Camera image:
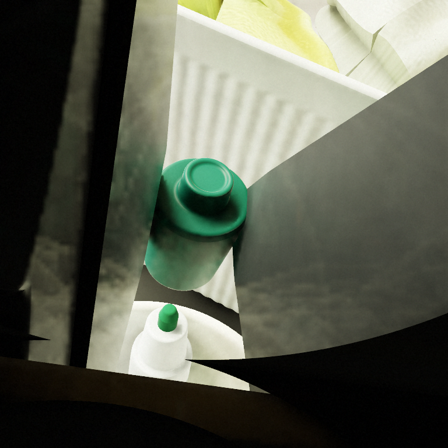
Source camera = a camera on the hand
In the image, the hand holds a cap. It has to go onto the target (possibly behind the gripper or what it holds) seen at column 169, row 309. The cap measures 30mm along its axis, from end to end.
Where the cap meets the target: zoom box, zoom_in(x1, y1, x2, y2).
zoom_in(40, 160, 250, 370)
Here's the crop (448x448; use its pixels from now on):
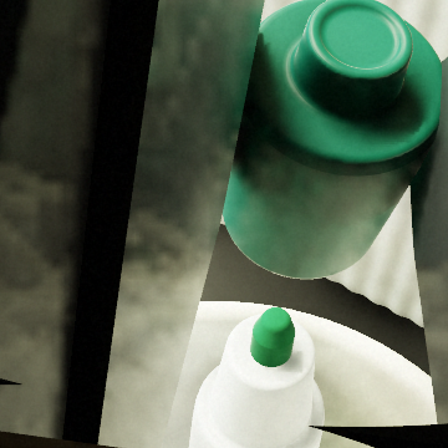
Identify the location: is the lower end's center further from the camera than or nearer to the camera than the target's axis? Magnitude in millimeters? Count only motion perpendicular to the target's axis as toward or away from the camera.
2.9 mm further
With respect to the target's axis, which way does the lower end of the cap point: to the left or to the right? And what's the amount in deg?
3° left
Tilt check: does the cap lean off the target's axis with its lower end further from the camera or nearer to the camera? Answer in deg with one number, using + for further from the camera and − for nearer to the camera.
1
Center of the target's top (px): (276, 318)
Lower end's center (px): (300, 210)
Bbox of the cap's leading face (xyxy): [220, 144, 378, 282]
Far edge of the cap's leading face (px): (313, 147)
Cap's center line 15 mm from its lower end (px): (326, 129)
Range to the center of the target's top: 13.7 cm
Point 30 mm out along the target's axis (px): (305, 176)
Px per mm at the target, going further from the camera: 7.6
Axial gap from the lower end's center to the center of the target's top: 19.5 mm
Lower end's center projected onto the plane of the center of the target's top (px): (283, 298)
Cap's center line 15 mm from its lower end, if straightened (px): (318, 127)
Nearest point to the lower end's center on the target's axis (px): (293, 232)
